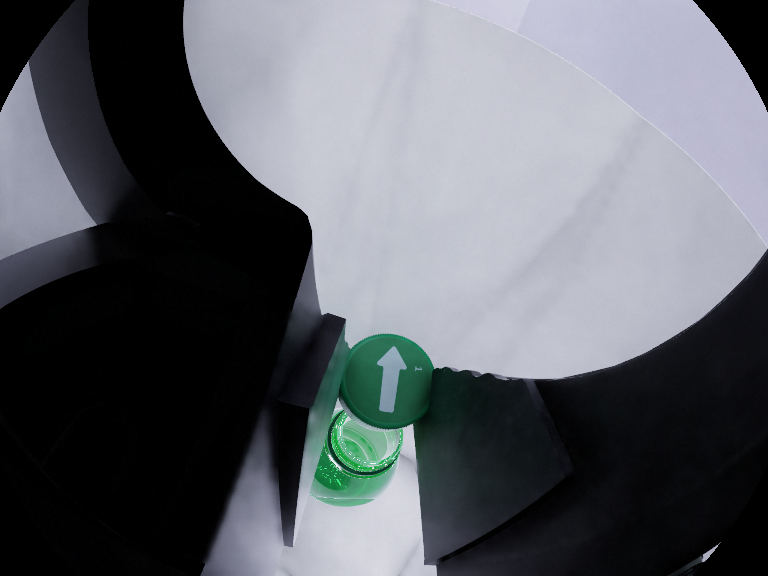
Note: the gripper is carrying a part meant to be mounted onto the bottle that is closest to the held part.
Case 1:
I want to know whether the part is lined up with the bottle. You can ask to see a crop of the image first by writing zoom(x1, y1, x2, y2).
zoom(300, 300, 510, 510)
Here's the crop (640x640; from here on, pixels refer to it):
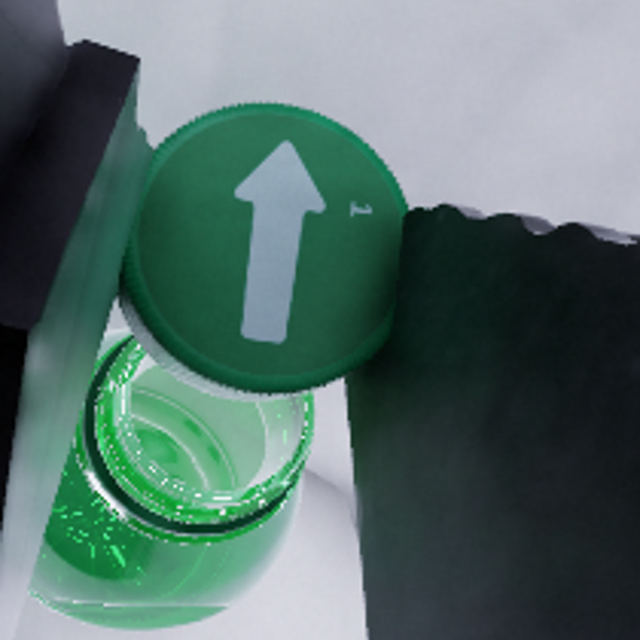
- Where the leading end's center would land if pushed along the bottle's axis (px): (213, 318)
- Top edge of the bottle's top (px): (220, 311)
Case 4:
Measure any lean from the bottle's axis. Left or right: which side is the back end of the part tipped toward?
Left
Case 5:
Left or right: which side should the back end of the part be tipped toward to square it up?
Right
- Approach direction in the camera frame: [-0.25, 0.65, 0.72]
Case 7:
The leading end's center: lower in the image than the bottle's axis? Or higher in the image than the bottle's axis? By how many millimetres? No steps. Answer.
Higher, 11.5 mm
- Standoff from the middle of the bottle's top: 18.8 mm
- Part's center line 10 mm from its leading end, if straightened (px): (276, 227)
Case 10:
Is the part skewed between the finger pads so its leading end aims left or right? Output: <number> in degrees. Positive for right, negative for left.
-1
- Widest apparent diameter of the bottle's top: 203 px
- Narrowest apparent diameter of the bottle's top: 187 px
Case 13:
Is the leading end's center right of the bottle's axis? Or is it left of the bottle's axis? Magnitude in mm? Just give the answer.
Left, 0.9 mm
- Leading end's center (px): (251, 264)
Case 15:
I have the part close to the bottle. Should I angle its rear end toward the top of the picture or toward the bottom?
Top
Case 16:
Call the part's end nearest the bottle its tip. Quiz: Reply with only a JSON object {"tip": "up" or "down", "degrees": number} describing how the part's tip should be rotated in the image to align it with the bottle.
{"tip": "down", "degrees": 12}
